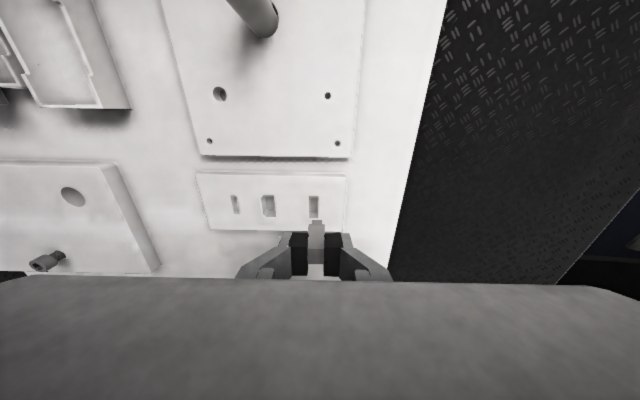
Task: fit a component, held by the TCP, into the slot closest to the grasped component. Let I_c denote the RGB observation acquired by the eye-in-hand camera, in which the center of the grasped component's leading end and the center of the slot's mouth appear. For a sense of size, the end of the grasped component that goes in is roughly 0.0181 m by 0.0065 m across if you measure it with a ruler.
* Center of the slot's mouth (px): (313, 207)
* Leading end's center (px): (316, 232)
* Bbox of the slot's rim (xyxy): [308, 195, 318, 218]
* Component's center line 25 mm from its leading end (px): (315, 255)
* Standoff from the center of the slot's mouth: 35.3 mm
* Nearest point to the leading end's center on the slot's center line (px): (311, 232)
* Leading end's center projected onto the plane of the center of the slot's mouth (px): (318, 207)
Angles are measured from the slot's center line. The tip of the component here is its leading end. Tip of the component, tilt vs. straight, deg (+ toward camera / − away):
-6°
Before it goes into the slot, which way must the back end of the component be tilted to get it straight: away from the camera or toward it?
The back end must be tilted 6° away from the camera.
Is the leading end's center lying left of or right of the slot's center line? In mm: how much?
Right, 3.7 mm
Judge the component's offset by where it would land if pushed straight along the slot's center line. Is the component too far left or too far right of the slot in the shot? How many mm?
Right, 3.7 mm
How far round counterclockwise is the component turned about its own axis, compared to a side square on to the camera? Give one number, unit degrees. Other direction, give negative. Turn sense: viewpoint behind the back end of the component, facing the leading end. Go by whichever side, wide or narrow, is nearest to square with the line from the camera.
2
